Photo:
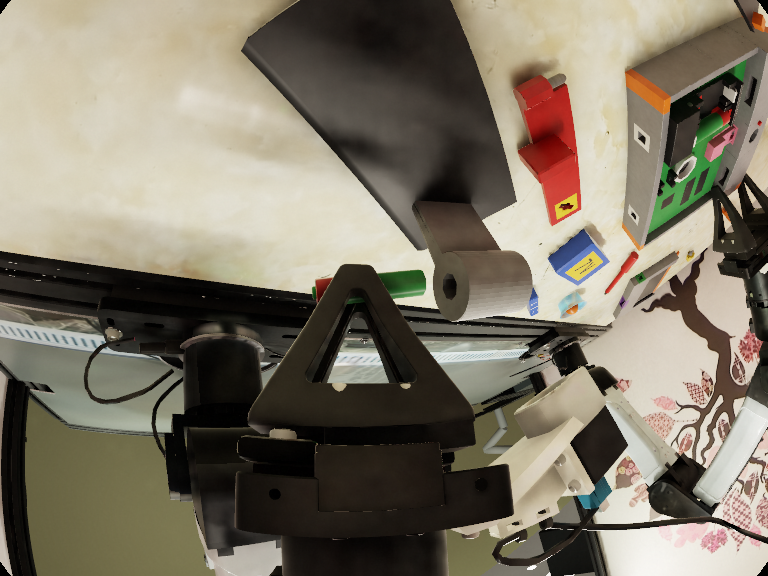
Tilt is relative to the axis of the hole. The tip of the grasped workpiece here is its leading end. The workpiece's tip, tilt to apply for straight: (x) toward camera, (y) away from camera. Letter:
y
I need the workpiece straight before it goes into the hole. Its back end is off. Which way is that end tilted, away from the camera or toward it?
Away from the camera.
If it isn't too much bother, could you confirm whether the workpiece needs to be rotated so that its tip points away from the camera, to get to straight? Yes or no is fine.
Yes
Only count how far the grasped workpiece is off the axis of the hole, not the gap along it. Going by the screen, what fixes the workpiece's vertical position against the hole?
Bring it lower
